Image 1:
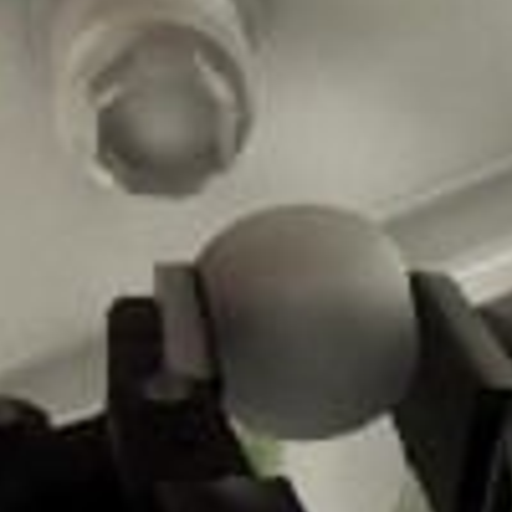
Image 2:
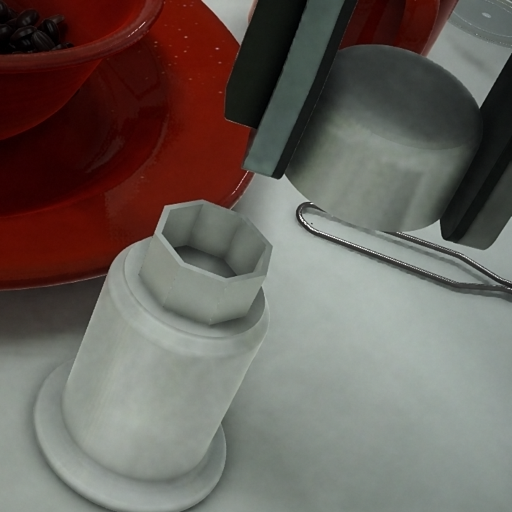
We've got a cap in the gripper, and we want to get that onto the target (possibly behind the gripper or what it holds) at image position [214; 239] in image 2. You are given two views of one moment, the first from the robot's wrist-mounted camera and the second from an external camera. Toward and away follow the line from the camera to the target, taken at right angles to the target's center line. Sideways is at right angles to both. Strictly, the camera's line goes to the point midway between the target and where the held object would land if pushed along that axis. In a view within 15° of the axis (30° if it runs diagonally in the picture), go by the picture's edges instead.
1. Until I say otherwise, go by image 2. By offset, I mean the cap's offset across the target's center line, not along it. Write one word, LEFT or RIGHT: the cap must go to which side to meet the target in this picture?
LEFT
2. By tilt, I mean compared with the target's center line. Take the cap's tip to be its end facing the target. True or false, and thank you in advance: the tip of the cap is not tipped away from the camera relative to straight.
False
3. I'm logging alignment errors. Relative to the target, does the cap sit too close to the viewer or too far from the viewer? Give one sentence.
It sits too close to the viewer.
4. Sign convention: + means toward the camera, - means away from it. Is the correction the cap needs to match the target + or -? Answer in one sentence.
The correction is -.
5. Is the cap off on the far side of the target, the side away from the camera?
No
